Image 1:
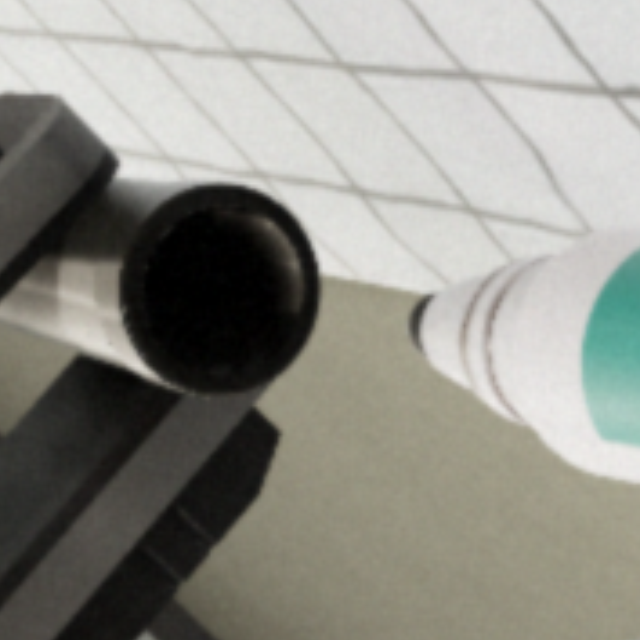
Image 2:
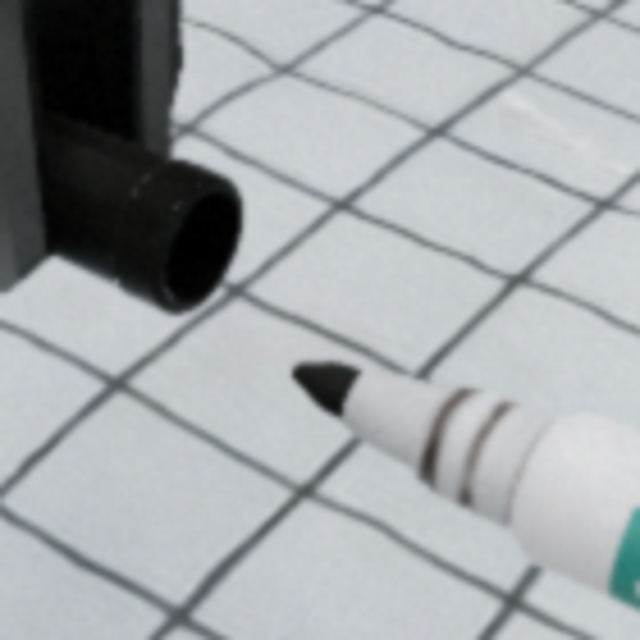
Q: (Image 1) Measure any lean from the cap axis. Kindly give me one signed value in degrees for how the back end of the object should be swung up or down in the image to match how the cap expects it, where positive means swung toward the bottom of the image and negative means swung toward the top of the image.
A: +1.6°
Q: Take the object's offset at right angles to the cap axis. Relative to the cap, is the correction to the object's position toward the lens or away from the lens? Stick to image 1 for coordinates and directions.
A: Toward the lens
